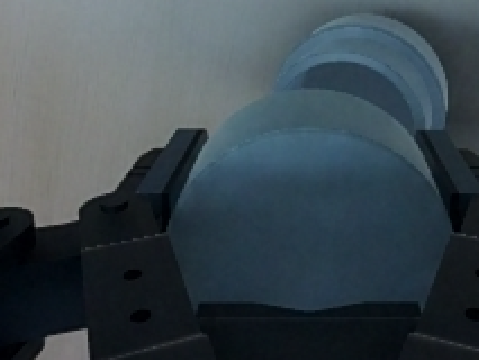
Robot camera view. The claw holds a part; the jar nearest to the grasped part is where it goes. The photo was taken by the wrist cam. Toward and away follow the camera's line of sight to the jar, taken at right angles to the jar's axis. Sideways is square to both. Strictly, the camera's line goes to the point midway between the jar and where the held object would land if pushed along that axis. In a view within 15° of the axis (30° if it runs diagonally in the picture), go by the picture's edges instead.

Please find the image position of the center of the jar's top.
[342, 131]

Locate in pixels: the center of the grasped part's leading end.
[311, 206]

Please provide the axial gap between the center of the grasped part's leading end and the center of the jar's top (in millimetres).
32

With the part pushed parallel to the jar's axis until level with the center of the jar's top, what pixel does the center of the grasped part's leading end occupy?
[341, 152]

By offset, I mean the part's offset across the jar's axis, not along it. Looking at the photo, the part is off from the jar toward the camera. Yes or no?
No

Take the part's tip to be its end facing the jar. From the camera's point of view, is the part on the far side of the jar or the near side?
The far side

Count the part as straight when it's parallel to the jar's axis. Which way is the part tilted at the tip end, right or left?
Left

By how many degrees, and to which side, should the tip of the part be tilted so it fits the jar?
13° to the right
